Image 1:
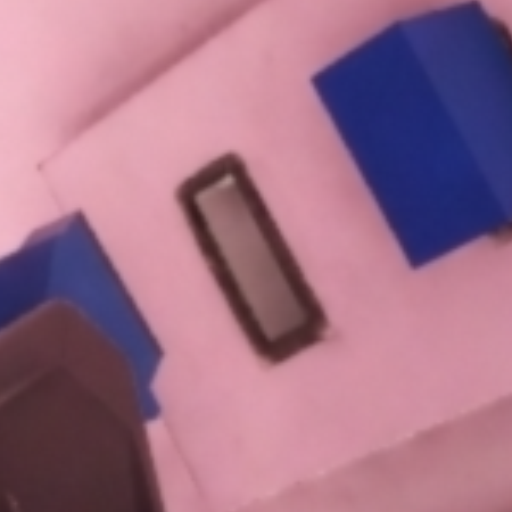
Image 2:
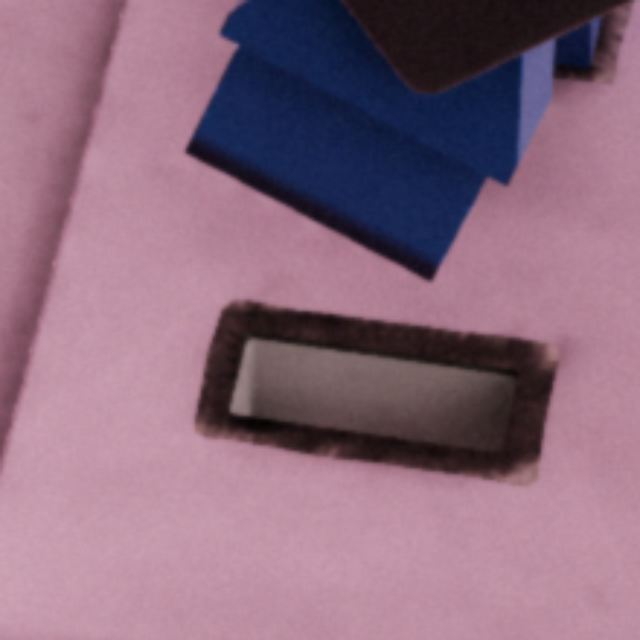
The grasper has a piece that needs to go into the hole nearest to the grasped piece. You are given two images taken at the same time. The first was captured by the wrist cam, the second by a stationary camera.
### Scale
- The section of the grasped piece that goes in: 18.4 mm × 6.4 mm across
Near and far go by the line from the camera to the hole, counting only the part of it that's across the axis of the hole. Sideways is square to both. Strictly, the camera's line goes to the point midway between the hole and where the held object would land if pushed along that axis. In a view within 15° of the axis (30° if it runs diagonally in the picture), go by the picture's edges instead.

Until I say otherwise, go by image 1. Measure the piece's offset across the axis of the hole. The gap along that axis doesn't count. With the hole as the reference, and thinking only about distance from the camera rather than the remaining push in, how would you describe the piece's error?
Further from the camera than the target

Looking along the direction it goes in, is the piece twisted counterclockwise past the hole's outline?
No.

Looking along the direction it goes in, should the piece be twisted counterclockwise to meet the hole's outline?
Yes.

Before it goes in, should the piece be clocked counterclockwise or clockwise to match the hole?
counterclockwise

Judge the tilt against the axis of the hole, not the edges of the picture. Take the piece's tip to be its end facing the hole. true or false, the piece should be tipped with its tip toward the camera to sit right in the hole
true

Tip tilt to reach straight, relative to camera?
21° toward the camera.

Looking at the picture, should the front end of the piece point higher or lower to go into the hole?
lower

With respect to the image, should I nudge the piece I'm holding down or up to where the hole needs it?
down

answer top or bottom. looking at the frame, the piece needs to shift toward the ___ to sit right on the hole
bottom
